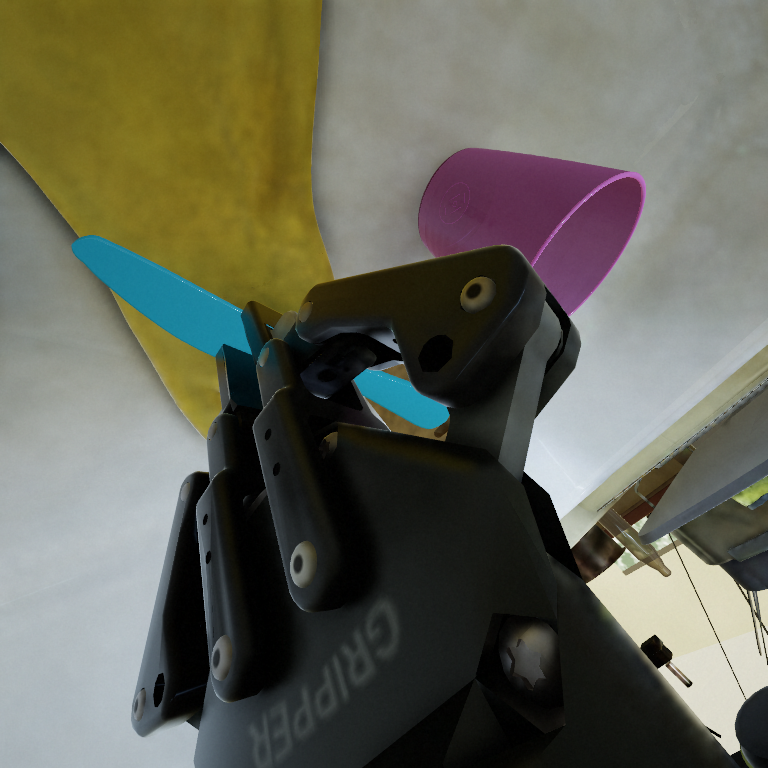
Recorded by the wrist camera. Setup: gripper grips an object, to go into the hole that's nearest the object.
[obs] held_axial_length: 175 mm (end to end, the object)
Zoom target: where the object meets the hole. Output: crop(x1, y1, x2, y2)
crop(310, 310, 510, 510)
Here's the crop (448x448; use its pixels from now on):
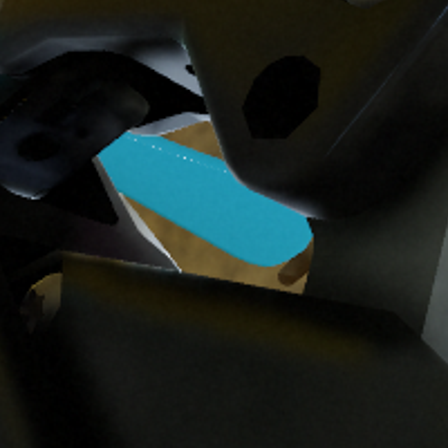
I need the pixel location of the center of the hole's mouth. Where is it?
x=309, y=255
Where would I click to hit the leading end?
x=302, y=242
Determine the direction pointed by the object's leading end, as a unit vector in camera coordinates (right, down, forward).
[0.72, 0.34, 0.60]
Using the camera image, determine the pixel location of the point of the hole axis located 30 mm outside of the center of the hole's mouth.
x=262, y=244
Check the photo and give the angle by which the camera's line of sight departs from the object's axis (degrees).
42°
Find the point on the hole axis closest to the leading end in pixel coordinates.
x=281, y=248
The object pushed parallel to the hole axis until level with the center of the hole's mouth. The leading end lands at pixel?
x=329, y=249
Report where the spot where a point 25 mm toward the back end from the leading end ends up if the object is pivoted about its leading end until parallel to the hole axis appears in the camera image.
x=258, y=231
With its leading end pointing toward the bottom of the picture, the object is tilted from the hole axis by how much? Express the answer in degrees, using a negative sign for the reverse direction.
7
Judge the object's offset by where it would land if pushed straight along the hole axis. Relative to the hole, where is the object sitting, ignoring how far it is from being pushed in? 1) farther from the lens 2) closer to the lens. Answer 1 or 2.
2
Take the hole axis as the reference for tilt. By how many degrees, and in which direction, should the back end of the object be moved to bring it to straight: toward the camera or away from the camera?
16°, toward the camera
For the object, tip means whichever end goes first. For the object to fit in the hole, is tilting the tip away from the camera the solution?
Yes
